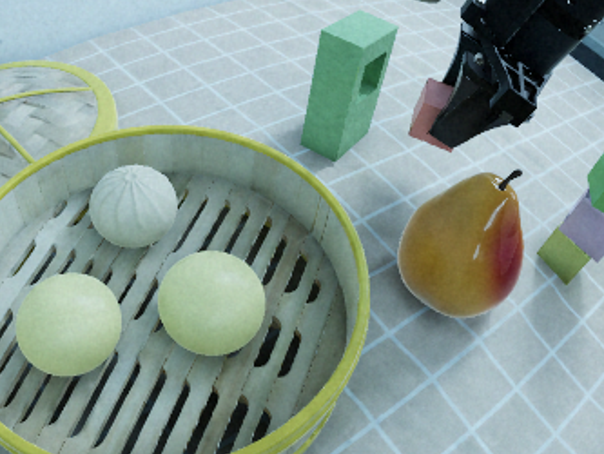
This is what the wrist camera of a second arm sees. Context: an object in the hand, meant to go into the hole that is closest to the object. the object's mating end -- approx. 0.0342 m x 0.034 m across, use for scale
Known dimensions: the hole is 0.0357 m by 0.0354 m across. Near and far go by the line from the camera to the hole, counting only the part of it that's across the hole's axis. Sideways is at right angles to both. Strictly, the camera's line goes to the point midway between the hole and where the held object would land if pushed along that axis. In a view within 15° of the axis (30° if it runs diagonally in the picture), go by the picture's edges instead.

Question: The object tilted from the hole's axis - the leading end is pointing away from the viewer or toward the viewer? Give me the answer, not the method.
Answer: toward
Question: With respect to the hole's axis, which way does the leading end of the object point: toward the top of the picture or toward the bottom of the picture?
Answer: down
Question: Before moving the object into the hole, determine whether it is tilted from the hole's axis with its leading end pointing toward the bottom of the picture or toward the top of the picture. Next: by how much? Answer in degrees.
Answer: down, 6°
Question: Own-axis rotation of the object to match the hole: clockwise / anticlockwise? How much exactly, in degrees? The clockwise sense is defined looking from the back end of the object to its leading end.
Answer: clockwise, 4°
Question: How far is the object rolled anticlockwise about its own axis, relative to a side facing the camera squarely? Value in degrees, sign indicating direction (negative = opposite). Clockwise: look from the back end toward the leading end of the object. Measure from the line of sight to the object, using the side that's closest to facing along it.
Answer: 36
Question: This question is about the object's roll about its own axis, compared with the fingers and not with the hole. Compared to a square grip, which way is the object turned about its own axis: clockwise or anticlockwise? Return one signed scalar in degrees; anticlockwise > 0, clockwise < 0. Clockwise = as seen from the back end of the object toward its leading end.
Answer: 3
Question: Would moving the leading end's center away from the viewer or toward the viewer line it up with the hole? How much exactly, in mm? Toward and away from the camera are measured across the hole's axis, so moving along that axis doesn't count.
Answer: Unclear from this view: somewhere between 18.0 mm toward and 0.0 mm. A closer look or another angle would help.
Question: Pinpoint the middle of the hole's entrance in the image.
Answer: [371, 77]
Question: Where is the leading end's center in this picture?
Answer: [418, 105]
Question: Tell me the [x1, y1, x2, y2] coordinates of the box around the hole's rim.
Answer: [355, 50, 387, 105]
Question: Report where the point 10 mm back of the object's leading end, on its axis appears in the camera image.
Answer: [430, 111]
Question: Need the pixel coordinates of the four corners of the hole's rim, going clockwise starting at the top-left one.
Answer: [365, 65], [387, 50], [376, 88], [355, 105]
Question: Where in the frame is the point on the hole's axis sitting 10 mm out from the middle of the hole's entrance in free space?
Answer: [383, 83]
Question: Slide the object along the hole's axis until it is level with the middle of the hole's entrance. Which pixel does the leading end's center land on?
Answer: [372, 82]
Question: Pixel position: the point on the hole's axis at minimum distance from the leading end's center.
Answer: [417, 101]
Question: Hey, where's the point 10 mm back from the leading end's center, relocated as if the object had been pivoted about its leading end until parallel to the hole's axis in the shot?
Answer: [430, 112]
